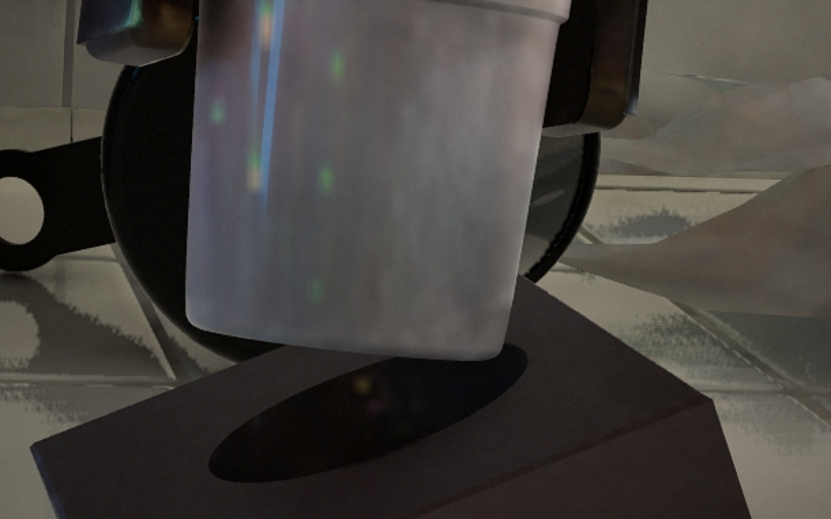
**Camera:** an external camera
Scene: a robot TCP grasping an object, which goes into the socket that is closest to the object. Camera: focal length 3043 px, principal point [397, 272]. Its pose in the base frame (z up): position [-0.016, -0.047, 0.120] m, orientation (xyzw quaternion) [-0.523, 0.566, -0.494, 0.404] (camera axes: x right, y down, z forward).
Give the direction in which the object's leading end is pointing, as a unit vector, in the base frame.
[-0.15, 0.07, -0.99]
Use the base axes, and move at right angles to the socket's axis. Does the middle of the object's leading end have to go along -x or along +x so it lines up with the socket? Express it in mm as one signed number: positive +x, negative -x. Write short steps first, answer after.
Move right ≈ 0.1 mm, along [-0.03, -0.92, 0.38]
Move to the far side ≈ 0.9 mm, along [1.00, -0.03, 0.01]
x: 0.1 × -0.03 + 0.9 × 1.0 = 0.9 mm
Final answer: 0.9
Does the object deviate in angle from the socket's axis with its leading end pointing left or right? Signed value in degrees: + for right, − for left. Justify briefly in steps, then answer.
Leading end at [342, 343]
30 mm back along its center line: [371, 88]
If it were straight, that would be at [258, 104]
The difference has a component of 112.8 px right
At about 8.62 px/mm, that's 112.8 / 8.62 = 13.1 mm
Its rear end leans asin(13.1 / 30) = 26° that way, so its leading end points left
Final answer: -26
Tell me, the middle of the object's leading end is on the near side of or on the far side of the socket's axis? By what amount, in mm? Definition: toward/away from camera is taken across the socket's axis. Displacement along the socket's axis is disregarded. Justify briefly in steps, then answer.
Leading end at [342, 343], socket at [367, 410]
Gap along the axis ≈ 8.9 mm
Pushed straight in, it lands at [367, 412]
Its miss has a component of 2.1 px to the near side
Scale that way ≈ 2.23 px/mm
Offset = 2.1 / 2.23 = 0.9 mm
Final answer: Near side, 0.9 mm
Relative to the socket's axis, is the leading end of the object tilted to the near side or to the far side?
Near side
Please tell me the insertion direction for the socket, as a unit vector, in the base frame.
[0.00, -0.38, -0.93]
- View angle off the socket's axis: 75 degrees
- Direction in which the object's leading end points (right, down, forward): [-0.11, 0.99, 0.03]
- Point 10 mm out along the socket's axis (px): [340, 332]
